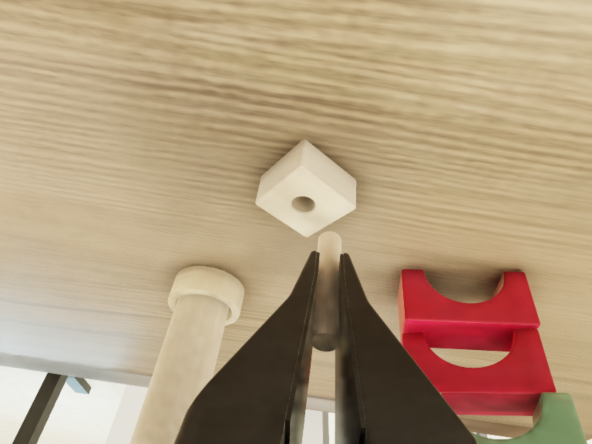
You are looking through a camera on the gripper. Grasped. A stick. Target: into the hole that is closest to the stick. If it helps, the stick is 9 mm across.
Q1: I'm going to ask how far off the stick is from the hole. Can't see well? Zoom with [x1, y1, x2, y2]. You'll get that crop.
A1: [250, 140, 430, 320]
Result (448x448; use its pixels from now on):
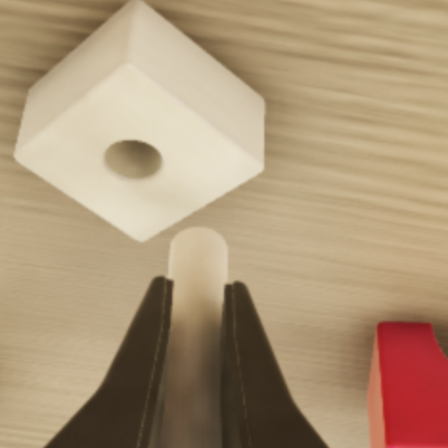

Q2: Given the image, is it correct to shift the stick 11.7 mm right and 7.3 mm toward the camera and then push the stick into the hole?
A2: Not yet. That move goes the wrong way. Tilt the stick's tail end 11 deg away from the camera, pivoting on its leading end. Move the stick 11.7 mm left and 7.3 mm toward the camera. Then slide it straight in.
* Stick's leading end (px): [198, 247]
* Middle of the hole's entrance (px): [132, 163]
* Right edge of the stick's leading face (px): [227, 250]
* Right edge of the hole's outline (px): [162, 165]
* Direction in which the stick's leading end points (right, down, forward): [0.09, -0.61, 0.79]
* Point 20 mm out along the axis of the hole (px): [120, 261]

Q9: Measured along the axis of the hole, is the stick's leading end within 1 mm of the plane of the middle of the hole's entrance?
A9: No
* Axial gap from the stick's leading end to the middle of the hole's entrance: 10.0 mm
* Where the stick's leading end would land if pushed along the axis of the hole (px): [201, 200]
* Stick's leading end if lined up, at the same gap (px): [126, 210]
